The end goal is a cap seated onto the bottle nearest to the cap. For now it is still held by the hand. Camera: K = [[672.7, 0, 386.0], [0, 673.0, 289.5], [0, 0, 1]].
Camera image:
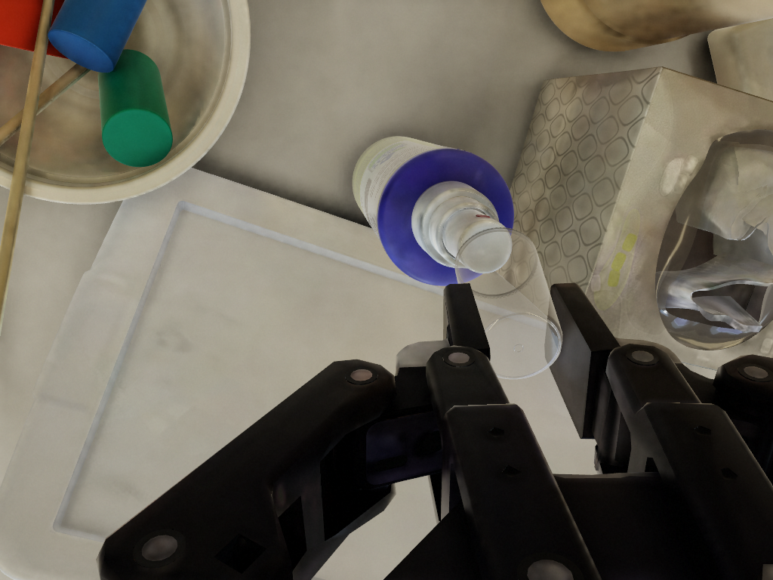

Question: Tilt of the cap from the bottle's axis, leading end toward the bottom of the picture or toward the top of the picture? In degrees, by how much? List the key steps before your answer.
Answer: Leading end at (496, 263)
30 mm back along its center line: (513, 329)
If it were straight, that would be at (531, 290)
The difference has a component of 41.6 px toward the bottom of the picture
At about 4.03 px/mm, that's 41.6 / 4.03 = 10.3 mm
Its back end leans asin(10.3 / 30) = 20° that way, so its leading end points toward the top of the picture
So: Up, 20 deg

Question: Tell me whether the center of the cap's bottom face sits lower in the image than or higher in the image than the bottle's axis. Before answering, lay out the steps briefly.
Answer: Leading end at (496, 263), bottle at (486, 247)
Gap along the axis ≈ 8.2 mm
Pushed straight on, it lands at (488, 257)
Its miss has a component of 10.2 px toward the bottom of the picture
Scale that way ≈ 3.39 px/mm
Offset = 10.2 / 3.39 = 3.0 mm
So: Lower

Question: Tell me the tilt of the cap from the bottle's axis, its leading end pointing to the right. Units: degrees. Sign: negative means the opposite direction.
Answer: +6
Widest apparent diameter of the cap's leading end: 84 px
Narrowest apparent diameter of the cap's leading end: 68 px
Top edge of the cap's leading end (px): (500, 227)
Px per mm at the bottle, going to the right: 3.4
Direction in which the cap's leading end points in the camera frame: [-0.01, -0.57, 0.82]
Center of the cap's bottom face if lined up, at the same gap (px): (493, 252)
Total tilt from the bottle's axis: 21 deg
